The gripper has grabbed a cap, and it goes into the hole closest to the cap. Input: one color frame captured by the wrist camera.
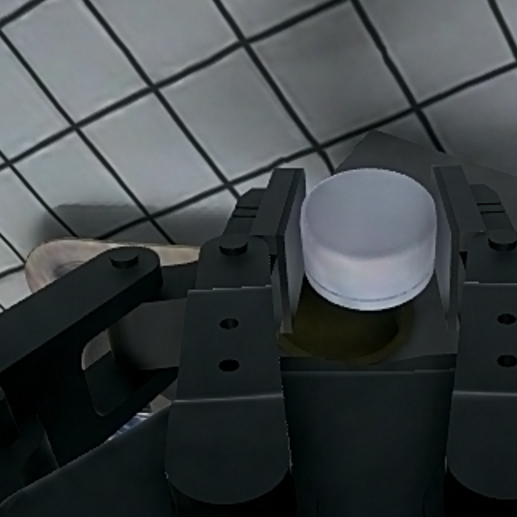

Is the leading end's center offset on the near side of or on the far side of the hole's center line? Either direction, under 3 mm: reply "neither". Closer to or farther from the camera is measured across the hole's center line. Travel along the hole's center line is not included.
neither

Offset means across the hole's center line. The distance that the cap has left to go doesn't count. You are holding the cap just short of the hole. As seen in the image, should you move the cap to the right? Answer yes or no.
No

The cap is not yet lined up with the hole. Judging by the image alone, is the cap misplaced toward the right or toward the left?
Toward the right

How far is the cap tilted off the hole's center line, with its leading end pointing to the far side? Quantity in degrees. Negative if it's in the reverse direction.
0.9

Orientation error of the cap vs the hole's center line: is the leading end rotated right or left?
right

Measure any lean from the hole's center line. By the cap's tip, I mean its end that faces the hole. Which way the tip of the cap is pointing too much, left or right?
It points too much to the right.

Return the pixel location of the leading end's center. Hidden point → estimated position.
(369, 260)

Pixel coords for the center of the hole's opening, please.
(338, 306)

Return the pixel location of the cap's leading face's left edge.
(304, 257)

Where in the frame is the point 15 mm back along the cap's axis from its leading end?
(368, 214)

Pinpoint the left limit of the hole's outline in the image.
(272, 297)

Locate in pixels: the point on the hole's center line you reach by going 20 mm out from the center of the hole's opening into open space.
(343, 251)

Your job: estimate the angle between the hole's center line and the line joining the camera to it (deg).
39.8 degrees

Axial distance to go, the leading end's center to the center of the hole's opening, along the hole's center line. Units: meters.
0.0156 m

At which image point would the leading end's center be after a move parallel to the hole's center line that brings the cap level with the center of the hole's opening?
(363, 302)
